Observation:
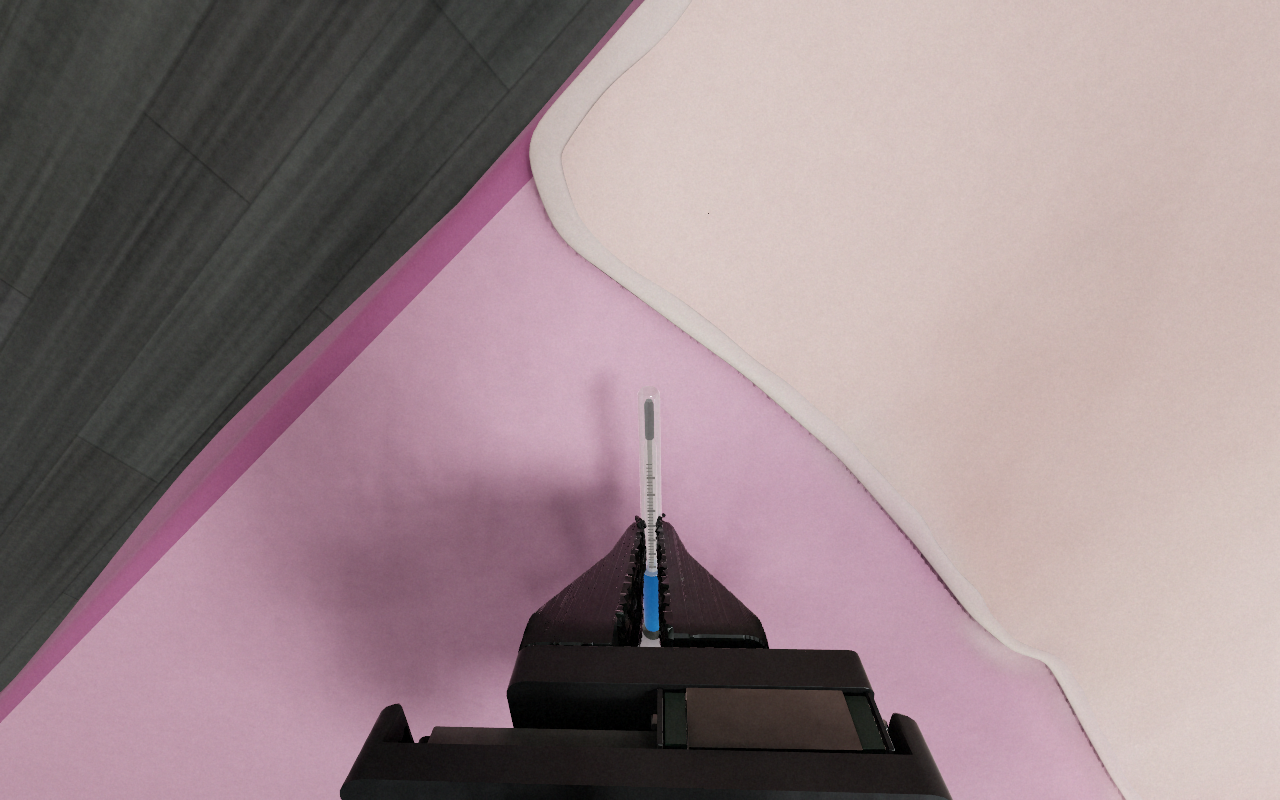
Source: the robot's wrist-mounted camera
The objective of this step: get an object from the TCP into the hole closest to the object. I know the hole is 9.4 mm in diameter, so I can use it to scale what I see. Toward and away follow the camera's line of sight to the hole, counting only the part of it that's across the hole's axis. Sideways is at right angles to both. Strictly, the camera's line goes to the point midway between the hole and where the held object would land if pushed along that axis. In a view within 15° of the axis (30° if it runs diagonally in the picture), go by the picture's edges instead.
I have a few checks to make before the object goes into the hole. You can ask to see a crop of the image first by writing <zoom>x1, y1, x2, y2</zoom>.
<zoom>600, 560, 700, 660</zoom>
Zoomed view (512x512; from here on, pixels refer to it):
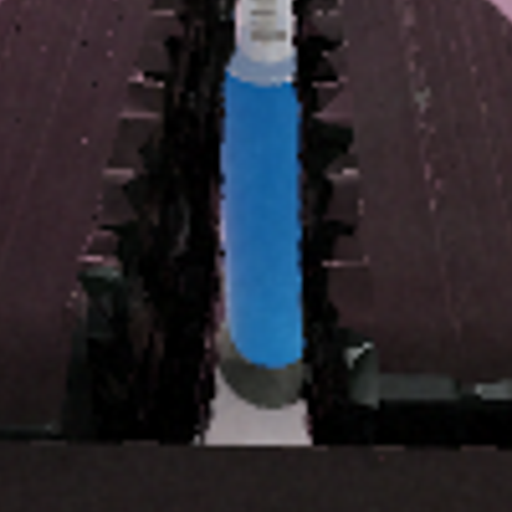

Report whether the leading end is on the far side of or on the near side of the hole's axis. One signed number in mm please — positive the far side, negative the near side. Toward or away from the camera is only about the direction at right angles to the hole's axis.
1.5

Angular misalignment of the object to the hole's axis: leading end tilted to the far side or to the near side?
near side

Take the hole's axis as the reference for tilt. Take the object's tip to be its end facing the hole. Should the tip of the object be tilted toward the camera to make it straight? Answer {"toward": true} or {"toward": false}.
{"toward": false}

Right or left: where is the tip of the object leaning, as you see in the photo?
right

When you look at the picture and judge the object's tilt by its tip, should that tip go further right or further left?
The tip should go further left.

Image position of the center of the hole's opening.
(268, 352)

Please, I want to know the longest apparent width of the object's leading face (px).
90 px

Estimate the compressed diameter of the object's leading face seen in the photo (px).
85 px

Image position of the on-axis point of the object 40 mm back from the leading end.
(267, 45)

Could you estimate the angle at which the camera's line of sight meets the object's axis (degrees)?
30°

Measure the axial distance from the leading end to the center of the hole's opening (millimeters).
1.2 mm

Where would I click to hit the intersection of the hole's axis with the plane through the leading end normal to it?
(270, 347)

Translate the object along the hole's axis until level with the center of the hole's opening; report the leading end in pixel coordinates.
(270, 333)
